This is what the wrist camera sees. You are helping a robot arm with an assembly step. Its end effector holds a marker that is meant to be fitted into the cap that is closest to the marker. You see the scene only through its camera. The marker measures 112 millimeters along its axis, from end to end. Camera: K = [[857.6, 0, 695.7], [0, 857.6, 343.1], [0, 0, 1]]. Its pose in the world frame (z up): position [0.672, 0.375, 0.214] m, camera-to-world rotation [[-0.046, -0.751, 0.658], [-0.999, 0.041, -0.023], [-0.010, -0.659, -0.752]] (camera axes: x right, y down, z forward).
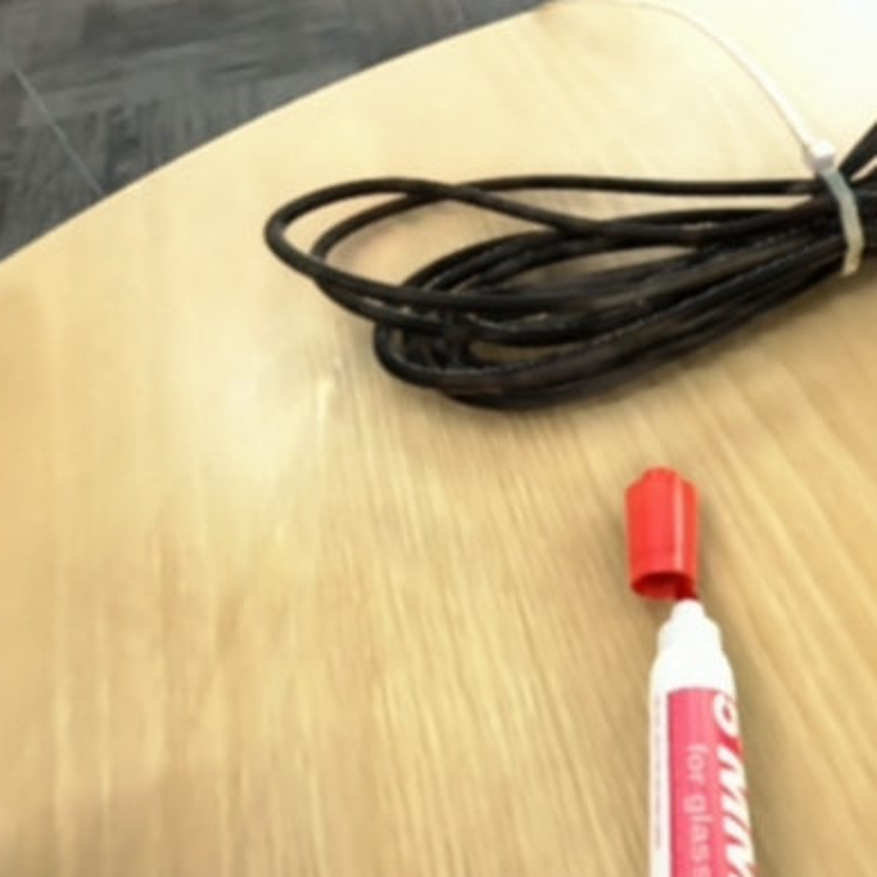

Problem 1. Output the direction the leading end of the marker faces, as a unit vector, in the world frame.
[0.96, 0.01, -0.27]
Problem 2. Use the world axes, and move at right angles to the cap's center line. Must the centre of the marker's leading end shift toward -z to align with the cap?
yes
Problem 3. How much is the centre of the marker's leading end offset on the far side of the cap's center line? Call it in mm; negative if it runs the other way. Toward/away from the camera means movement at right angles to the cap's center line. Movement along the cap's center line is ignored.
-3.2
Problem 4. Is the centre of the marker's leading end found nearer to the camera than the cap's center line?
yes
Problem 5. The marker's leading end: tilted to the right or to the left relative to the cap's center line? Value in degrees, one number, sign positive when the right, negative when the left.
0
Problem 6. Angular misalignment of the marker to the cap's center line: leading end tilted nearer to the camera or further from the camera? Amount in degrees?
16° further
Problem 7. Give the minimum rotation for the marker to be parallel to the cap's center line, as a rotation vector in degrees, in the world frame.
[0, -16, -1]
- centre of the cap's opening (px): (662, 585)
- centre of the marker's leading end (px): (683, 585)
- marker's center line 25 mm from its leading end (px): (688, 684)
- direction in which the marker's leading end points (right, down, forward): [-0.05, -0.54, 0.84]
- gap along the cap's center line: 1.9 mm
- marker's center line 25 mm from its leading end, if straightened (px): (687, 701)
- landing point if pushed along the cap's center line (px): (682, 577)
